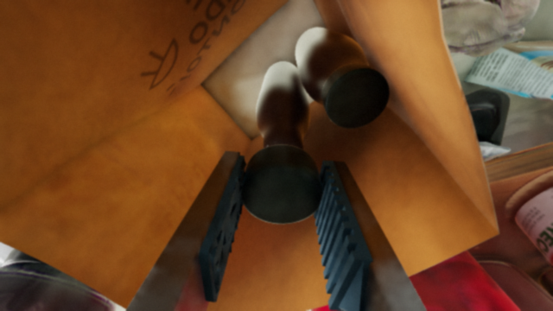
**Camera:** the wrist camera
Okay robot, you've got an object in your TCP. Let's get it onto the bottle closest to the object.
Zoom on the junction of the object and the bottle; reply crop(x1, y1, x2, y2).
crop(200, 80, 360, 240)
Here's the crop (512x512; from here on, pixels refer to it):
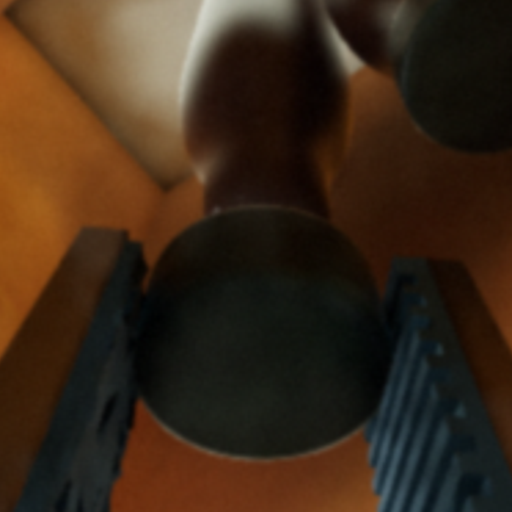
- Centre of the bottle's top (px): (265, 239)
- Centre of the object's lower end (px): (261, 300)
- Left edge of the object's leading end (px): (148, 300)
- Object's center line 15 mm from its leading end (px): (262, 382)
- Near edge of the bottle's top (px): (266, 192)
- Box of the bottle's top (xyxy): [212, 193, 319, 281]
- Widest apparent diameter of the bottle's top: 107 px
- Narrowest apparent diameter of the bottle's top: 87 px
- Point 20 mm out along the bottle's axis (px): (265, 307)
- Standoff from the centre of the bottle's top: 33.9 mm
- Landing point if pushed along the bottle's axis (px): (263, 177)
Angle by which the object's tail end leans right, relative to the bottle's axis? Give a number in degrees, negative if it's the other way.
+1
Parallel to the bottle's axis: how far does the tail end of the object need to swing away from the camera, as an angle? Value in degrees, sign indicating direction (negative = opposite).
+1
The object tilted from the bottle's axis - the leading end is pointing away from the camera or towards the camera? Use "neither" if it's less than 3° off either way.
neither
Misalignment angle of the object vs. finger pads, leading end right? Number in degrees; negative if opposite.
-2
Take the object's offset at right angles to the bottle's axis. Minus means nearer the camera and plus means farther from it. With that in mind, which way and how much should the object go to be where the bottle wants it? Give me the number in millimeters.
+13.9 mm
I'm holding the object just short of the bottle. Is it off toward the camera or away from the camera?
It's off toward the camera.
